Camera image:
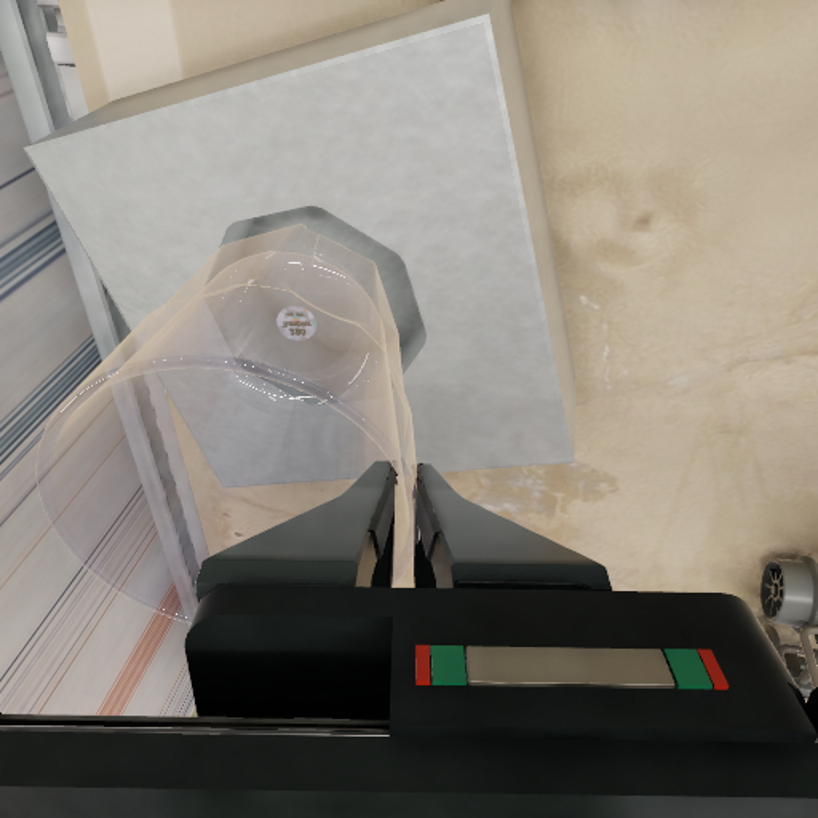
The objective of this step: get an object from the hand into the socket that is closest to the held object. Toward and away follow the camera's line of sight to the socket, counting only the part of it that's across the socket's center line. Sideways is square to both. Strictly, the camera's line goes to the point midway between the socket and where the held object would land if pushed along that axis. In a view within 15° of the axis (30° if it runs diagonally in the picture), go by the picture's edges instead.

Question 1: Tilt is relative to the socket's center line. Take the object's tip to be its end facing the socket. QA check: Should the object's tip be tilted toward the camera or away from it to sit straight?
The tip should be tilted 6.9° toward the camera.
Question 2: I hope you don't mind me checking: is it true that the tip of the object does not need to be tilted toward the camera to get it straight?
No
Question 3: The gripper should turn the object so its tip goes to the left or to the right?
So the tip goes to the right.
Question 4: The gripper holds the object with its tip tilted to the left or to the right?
The tip is tilted to the left.
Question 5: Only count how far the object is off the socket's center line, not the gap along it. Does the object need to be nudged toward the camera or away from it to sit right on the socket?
Away from it
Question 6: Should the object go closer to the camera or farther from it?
Farther
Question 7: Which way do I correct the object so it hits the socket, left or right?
right
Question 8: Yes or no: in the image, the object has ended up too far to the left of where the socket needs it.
Yes
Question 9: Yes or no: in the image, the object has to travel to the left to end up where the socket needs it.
No
